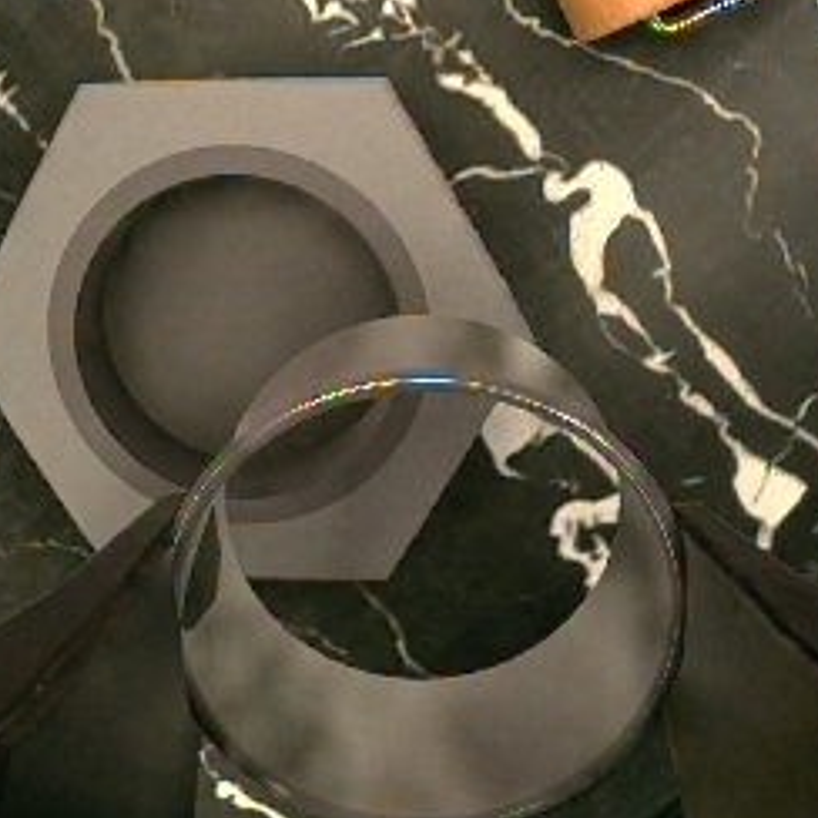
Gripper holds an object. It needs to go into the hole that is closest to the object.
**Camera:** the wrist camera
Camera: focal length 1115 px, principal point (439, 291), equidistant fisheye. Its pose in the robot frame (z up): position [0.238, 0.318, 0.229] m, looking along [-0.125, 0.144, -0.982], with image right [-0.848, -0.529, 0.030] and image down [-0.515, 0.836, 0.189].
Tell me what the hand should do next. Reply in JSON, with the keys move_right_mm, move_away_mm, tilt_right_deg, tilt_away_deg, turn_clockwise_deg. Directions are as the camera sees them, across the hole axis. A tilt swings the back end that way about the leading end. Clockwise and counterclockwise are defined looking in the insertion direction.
{"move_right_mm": -35.0, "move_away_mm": -5.4, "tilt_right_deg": 0, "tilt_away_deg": -1, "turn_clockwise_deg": 0}
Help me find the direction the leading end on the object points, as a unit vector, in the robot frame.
[0.01, -0.02, -1.00]
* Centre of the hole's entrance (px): (234, 342)
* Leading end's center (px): (422, 511)
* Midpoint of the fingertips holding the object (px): (419, 486)
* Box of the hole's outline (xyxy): [74, 174, 402, 499]
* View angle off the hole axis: 16 degrees
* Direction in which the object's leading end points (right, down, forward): [-0.03, -0.21, 0.98]
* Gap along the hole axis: 43.3 mm
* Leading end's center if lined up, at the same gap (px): (189, 414)
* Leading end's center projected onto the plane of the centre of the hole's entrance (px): (418, 419)
